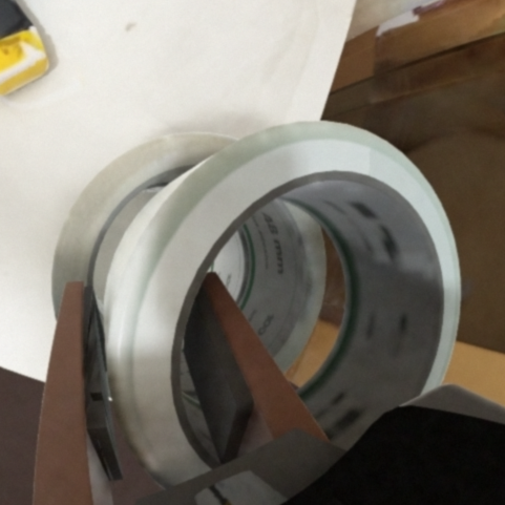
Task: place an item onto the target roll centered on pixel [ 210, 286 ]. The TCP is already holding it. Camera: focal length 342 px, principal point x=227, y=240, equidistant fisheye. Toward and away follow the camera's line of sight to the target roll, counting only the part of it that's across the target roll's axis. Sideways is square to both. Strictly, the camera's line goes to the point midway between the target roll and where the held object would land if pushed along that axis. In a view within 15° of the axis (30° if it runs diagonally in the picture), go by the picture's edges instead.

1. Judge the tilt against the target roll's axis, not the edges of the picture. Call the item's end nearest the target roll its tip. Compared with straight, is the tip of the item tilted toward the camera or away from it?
The tip is tilted 5° away from the camera.
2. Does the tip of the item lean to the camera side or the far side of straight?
It leans to the far side, by 5°.
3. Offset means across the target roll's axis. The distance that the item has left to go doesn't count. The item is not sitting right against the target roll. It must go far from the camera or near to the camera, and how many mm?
Near to the camera, by 17 mm.
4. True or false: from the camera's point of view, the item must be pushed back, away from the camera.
False
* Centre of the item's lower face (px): x=259, y=309
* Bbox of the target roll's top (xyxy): [51, 132, 327, 421]
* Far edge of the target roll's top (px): x=313, y=334
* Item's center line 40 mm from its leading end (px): x=330, y=342
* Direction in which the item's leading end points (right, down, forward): [-0.36, -0.03, 0.93]
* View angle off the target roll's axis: 25°
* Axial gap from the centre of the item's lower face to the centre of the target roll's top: 9 mm
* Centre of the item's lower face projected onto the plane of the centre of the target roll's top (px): x=247, y=304
